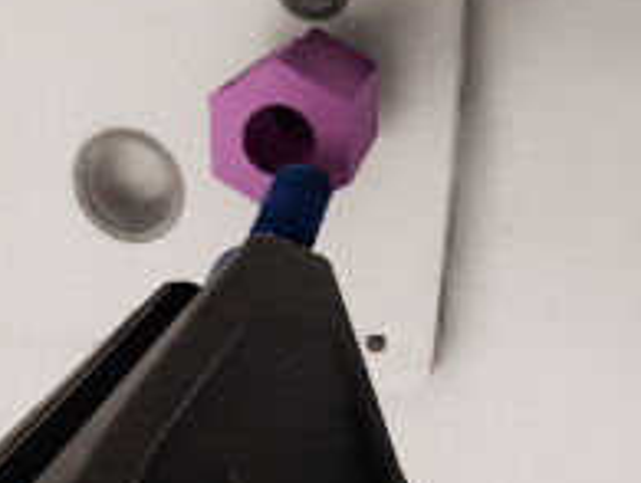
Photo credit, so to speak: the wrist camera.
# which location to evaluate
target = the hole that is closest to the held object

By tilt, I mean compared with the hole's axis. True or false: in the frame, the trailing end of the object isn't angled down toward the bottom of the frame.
False

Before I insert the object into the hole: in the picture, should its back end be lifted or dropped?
Lifted

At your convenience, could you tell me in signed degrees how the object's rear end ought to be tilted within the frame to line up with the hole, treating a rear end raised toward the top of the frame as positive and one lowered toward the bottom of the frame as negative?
+16.1°

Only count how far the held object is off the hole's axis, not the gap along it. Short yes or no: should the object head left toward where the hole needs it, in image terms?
Yes

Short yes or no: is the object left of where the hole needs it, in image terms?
No

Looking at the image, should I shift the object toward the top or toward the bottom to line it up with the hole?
Shift it toward the top of the image.

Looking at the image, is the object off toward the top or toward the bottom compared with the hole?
It's off toward the bottom of the image.
